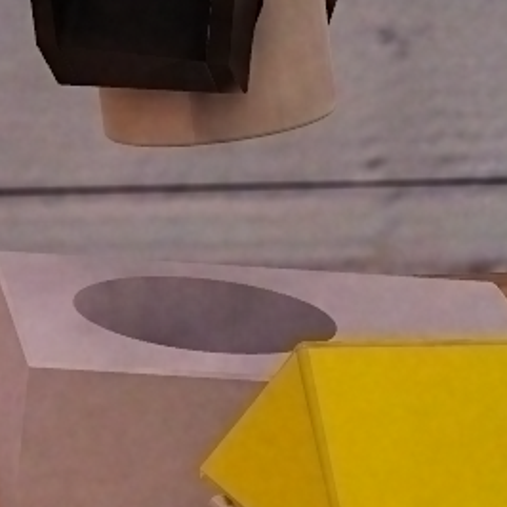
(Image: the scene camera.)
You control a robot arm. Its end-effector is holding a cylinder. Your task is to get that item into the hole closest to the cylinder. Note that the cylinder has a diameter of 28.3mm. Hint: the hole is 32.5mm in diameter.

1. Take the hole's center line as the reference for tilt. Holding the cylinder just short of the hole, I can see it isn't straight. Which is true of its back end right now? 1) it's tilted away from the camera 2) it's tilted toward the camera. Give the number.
1

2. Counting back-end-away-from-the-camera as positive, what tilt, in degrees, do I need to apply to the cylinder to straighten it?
-2 degrees

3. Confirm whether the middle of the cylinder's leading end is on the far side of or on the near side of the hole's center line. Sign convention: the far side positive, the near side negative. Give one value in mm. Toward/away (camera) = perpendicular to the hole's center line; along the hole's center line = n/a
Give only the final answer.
0.8

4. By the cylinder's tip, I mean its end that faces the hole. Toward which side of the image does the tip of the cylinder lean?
Right

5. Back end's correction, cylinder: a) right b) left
a

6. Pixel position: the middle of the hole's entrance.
(204, 314)

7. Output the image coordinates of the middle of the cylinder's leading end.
(220, 121)

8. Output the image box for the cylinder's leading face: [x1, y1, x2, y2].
[104, 96, 336, 148]

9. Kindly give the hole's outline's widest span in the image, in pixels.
265

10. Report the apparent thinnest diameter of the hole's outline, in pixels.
73

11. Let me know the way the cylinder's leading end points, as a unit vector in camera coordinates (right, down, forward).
[0.14, 0.96, 0.24]

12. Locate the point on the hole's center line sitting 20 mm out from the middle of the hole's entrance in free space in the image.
(222, 156)

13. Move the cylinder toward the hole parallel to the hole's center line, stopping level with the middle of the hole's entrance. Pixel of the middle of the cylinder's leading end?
(199, 311)

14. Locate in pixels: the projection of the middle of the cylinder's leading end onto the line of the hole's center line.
(226, 123)

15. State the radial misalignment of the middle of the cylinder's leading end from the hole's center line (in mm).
1.1

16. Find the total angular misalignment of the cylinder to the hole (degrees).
13
